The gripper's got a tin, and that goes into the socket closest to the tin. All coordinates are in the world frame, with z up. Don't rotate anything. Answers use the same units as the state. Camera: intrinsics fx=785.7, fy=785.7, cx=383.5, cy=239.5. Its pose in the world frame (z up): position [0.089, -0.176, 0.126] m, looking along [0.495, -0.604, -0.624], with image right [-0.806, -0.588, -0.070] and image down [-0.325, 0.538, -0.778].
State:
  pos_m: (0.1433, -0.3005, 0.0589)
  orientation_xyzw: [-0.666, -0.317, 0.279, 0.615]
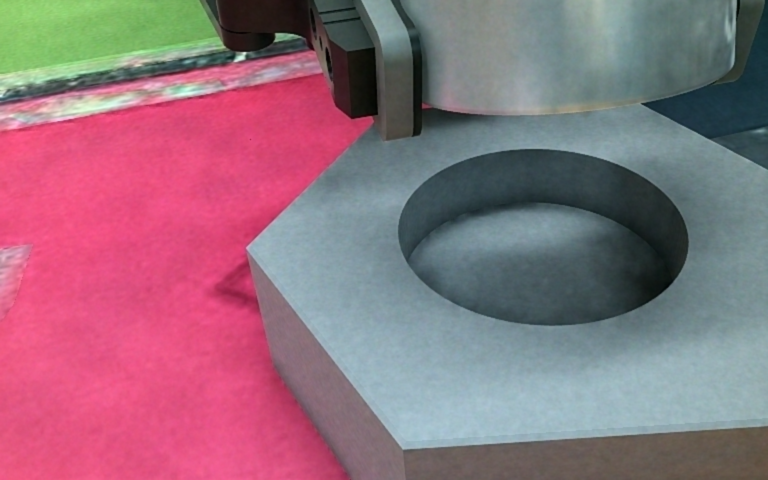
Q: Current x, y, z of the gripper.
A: (0.1433, -0.3005, 0.0589)
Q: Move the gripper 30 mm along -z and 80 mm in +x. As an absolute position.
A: (0.2233, -0.3005, 0.0289)
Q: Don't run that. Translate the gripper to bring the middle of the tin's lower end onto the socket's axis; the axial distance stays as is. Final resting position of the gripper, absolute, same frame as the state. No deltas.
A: (0.1476, -0.3031, 0.0589)
